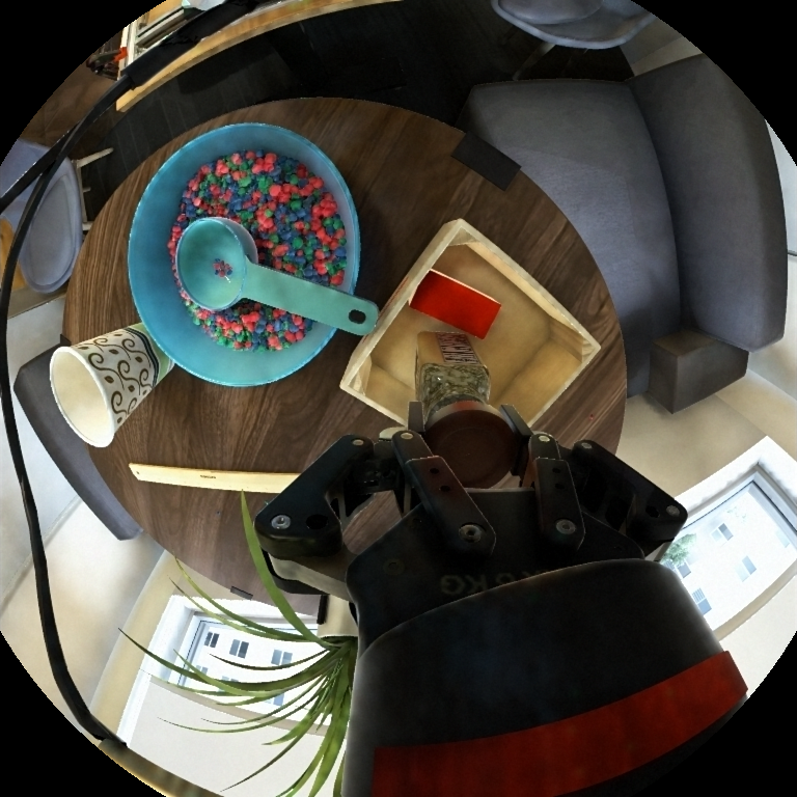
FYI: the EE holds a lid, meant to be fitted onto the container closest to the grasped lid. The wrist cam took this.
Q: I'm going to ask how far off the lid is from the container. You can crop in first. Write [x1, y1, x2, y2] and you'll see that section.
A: [350, 360, 530, 540]
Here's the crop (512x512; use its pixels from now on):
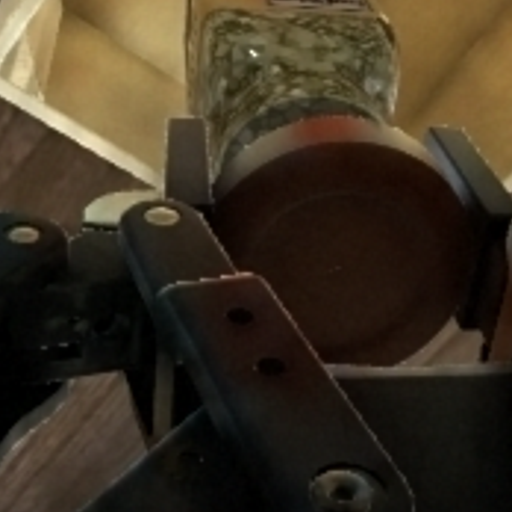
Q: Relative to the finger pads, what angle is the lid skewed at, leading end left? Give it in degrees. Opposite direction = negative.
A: -2
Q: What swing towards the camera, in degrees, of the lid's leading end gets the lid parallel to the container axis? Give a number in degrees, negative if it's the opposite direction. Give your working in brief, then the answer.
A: If it were straight, the lid would be seen about 38° from end-on
It's seen about 31° from end-on
Its rear end leans 38 - 31 = 7° towards the camera, so its leading end points away from the camera
So: 7
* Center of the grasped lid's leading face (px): [328, 240]
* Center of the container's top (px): [309, 179]
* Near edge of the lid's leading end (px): [295, 119]
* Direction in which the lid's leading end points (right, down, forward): [0.06, -0.36, 0.93]
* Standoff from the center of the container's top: 21.7 mm
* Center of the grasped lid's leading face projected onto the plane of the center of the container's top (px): [309, 170]
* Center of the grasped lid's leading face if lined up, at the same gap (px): [328, 249]
